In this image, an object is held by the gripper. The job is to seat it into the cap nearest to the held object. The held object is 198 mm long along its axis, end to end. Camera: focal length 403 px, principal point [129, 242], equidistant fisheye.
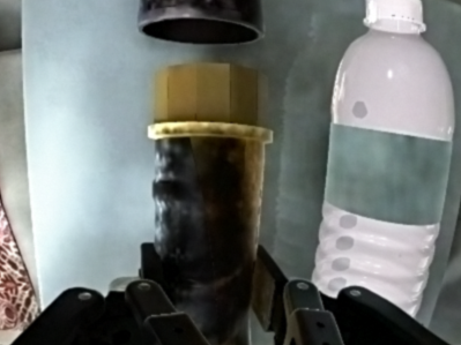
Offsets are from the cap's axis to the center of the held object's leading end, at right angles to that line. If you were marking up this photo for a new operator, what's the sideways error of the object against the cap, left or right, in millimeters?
Right, 4.8 mm
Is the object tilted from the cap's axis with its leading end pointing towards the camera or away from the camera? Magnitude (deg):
away, 6°
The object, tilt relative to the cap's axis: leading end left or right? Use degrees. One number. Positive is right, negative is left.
-2
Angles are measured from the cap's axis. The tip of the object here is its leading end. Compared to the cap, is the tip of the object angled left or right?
Left.
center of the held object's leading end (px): [211, 76]
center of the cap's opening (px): [200, 32]
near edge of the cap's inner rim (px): [199, 18]
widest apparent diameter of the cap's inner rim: 115 px
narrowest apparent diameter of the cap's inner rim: 25 px
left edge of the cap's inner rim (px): [142, 31]
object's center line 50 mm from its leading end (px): [208, 198]
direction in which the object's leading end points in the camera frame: [0.02, -0.98, -0.19]
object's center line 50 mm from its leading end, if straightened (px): [204, 196]
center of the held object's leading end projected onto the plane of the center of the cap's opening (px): [212, 33]
